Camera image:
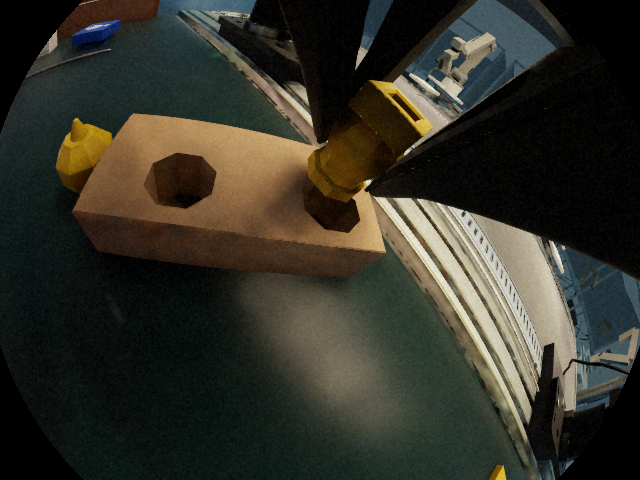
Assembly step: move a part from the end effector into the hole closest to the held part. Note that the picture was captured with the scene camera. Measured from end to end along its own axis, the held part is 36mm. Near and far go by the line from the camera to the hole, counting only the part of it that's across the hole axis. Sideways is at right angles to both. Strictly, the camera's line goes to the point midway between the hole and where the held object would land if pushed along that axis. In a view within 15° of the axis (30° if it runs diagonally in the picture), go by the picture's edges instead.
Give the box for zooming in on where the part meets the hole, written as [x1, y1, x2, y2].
[190, 40, 420, 270]
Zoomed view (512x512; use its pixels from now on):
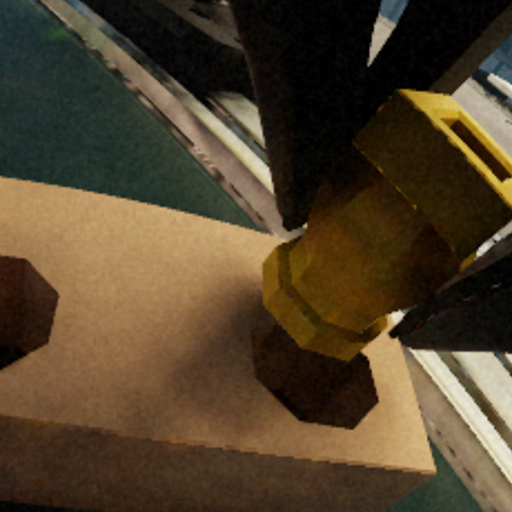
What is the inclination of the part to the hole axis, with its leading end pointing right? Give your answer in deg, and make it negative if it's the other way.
-7
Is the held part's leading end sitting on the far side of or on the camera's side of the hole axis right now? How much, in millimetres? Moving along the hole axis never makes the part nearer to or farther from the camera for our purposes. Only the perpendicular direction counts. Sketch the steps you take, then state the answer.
Leading end at [317, 304], hole at [316, 366]
Gap along the axis ≈ 6.8 mm
Pushed straight in, it lands at [298, 331]
Its miss has a component of 17.8 px away from the camera
Scale that way ≈ 3.95 px/mm
Offset = 17.8 / 3.95 = 4.5 mm
Answer: far side, 4.5 mm
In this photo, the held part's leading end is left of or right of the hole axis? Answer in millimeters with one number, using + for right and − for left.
-5.9
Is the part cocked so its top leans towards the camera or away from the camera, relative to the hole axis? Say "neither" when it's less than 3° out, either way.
neither
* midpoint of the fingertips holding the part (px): [374, 254]
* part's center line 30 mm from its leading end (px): [448, 174]
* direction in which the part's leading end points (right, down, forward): [-0.52, 0.39, 0.76]
